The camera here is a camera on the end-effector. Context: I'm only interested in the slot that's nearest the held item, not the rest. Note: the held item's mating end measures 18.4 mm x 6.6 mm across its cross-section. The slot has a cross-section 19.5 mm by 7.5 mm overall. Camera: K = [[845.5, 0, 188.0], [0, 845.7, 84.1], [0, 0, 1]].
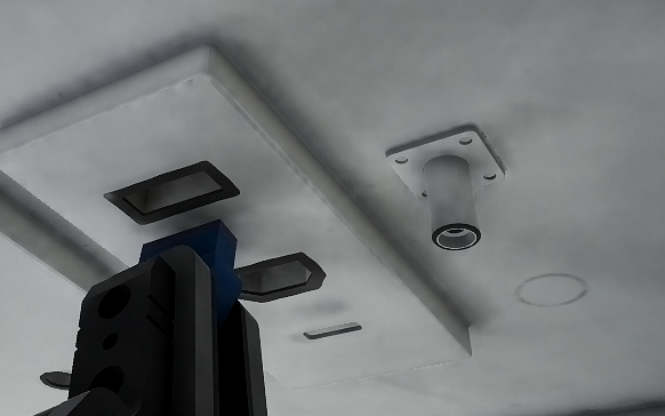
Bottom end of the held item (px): [189, 242]
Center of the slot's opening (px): [172, 194]
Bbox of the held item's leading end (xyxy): [142, 218, 237, 263]
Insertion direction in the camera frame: [0.08, -0.74, 0.66]
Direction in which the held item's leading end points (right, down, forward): [0.14, -0.63, 0.76]
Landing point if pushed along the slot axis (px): [191, 223]
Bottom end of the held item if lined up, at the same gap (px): [169, 213]
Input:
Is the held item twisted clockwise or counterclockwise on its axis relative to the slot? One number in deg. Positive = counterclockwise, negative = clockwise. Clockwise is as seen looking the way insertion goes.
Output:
0
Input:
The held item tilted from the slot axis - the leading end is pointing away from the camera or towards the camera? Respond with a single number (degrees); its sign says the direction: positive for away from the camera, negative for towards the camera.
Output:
8
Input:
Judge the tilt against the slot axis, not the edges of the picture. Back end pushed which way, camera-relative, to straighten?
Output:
Away from the camera.
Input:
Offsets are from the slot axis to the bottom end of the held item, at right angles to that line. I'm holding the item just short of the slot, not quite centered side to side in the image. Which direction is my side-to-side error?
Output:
Rightward.
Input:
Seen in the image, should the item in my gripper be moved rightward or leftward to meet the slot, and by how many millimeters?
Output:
Leftward, 4.3 mm
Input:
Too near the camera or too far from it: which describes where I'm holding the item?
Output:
Too far from it.
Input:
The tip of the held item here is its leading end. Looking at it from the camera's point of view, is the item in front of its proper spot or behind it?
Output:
behind
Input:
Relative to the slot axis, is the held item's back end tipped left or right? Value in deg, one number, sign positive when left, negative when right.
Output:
4
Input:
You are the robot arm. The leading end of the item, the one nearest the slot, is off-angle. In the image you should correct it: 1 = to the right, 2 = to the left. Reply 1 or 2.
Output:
2
